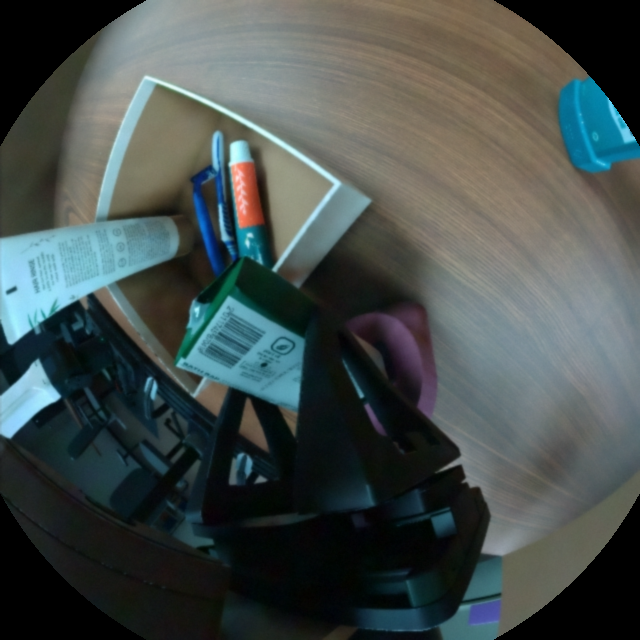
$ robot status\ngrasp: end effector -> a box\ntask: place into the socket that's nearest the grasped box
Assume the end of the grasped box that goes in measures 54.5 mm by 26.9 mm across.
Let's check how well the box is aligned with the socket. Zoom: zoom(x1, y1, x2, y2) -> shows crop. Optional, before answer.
zoom(120, 180, 510, 570)
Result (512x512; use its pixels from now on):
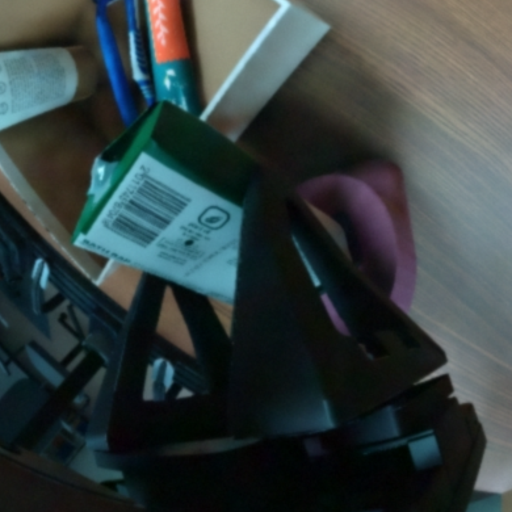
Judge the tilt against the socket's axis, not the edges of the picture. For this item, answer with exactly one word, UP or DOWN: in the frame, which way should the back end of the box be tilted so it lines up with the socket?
DOWN
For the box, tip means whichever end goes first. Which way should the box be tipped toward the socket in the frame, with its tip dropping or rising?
rising
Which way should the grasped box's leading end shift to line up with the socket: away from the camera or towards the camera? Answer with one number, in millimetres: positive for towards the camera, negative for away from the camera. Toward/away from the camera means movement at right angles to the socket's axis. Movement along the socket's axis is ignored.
-3.7
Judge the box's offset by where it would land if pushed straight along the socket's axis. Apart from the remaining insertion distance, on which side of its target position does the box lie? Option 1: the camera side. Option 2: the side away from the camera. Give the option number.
1
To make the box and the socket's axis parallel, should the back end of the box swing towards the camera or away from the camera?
away
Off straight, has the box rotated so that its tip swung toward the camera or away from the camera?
Away from the camera
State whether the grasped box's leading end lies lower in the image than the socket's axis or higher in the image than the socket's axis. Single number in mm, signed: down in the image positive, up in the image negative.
0.5
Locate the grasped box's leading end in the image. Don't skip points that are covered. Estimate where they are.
[297, 272]
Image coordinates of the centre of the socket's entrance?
[299, 271]
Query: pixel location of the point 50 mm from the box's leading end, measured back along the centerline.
[202, 224]
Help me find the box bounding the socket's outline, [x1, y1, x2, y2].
[257, 221, 354, 315]
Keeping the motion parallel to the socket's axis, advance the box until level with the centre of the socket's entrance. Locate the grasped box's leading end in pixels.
[304, 274]
